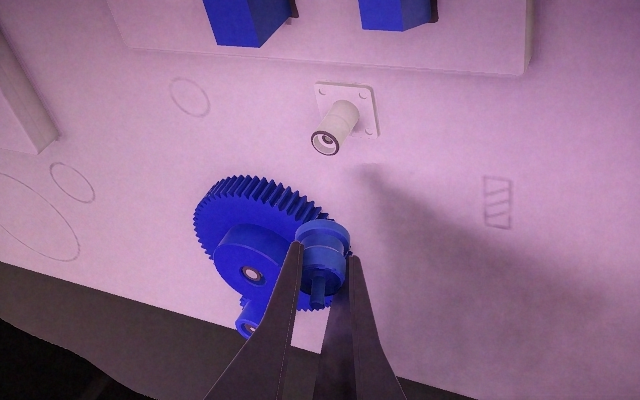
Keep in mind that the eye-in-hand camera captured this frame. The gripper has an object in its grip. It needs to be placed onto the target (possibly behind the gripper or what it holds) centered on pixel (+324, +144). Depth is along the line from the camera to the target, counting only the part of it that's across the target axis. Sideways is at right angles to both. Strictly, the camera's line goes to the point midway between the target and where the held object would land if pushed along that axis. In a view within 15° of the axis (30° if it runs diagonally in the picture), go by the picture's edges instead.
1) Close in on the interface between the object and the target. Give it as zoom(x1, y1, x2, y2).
zoom(180, 50, 460, 330)
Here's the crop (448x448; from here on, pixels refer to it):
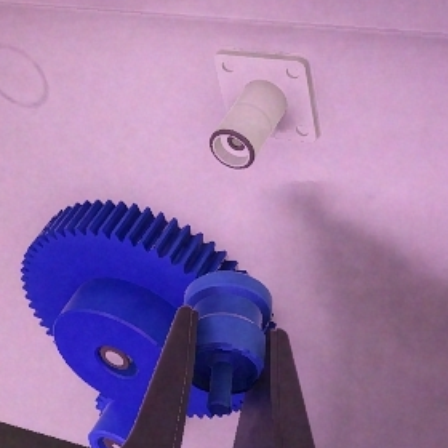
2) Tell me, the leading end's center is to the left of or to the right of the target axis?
Right
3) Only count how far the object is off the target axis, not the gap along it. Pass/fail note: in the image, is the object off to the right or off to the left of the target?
Off to the right
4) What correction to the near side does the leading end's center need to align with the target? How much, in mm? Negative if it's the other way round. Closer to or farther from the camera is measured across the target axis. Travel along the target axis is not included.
12.3
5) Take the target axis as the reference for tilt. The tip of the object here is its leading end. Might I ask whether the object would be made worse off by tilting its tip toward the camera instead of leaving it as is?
No
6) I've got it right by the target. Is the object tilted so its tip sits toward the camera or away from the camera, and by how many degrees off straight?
Tip away from the camera, 8°
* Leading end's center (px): (228, 298)
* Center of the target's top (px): (231, 151)
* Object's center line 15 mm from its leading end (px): (222, 370)
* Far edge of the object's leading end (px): (213, 323)
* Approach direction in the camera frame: [0.41, -0.67, 0.62]
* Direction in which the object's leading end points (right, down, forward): [0.07, -0.72, 0.69]
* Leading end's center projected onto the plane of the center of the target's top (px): (268, 230)
